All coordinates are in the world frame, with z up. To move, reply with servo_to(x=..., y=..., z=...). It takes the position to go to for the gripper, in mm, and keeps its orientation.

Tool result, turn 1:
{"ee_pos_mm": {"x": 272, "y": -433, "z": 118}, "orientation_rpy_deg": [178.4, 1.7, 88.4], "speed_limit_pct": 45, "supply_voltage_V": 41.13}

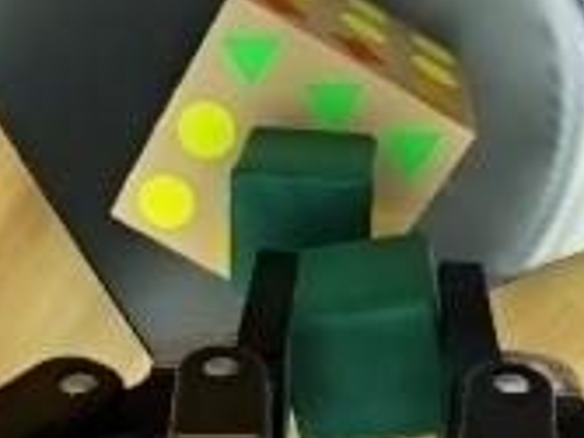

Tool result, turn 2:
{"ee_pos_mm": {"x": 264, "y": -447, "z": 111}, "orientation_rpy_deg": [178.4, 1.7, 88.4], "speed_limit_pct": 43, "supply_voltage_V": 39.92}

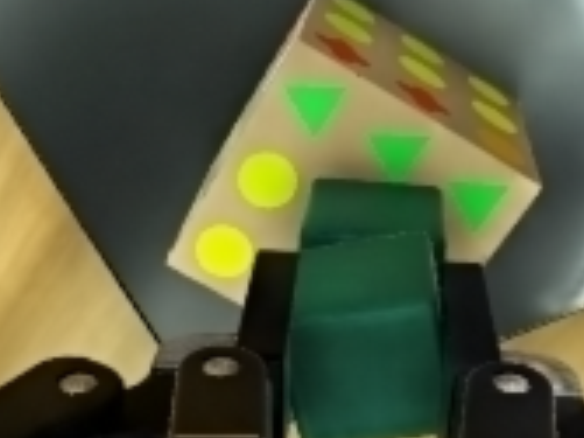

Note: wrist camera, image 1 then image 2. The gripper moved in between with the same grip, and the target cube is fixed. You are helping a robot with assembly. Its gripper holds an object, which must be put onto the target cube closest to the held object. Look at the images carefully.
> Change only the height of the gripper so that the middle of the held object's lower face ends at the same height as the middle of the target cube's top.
servo_to(x=264, y=-447, z=110)
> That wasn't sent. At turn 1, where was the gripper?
{"x": 272, "y": -433, "z": 118}
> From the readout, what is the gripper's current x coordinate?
264 mm
